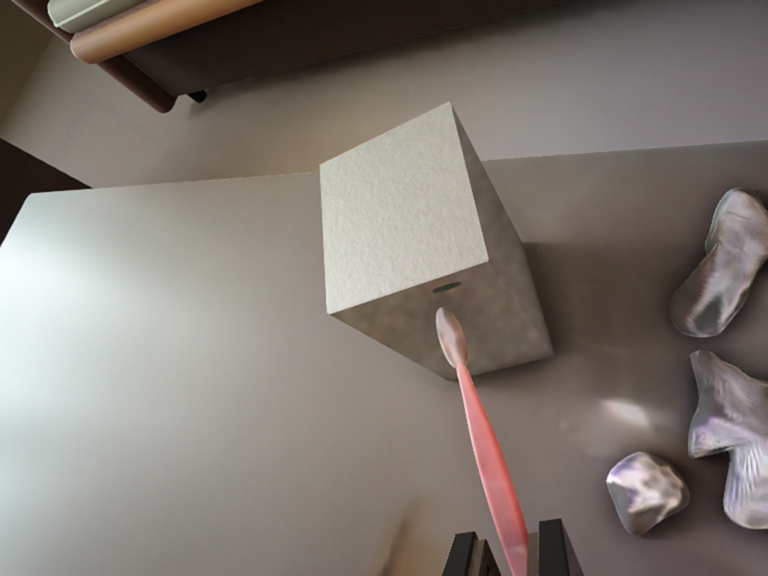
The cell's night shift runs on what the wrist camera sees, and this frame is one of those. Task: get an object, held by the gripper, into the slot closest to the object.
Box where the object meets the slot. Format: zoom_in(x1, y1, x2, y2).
zoom_in(370, 270, 530, 430)
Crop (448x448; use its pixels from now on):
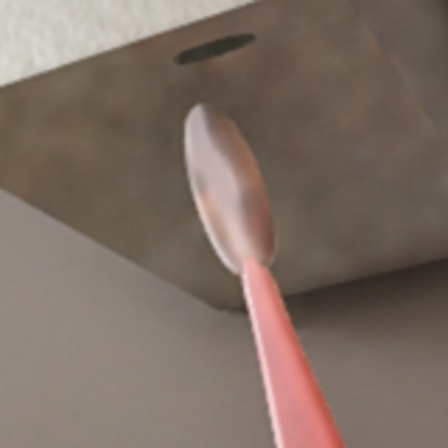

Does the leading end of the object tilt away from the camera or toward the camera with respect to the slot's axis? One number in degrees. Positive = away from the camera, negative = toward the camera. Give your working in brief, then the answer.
If it were straight, the object would be seen about 66° from end-on
It's seen about 65° from end-on
Its tail end leans 66 - 65 = 1° toward the camera, so its leading end points away from the camera
Answer: 1

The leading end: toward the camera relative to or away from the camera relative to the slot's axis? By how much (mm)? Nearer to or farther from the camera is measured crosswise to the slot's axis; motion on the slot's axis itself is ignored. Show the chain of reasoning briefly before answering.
Leading end at (201, 108), slot at (214, 49)
Gap along the axis ≈ 1.8 mm
Pushed straight in, it lands at (198, 91)
Its miss has a component of 38.6 px away from the camera
Scale that way ≈ 4.71 px/mm
Offset = 38.6 / 4.71 = 8.2 mm
Answer: Away, 8.2 mm

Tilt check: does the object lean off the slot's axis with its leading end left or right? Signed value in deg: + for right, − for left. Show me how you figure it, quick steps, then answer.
Leading end at (201, 108)
20 mm back along its center line: (266, 310)
If it were straight, that would be at (238, 317)
The difference has a component of 29.1 px right
At about 11.72 px/mm, that's 29.1 / 11.72 = 2.5 mm
Its tail end leans asin(2.5 / 20) = 7° that way, so its leading end points left
Answer: -7

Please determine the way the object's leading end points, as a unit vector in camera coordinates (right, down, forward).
[-0.22, -0.85, 0.49]
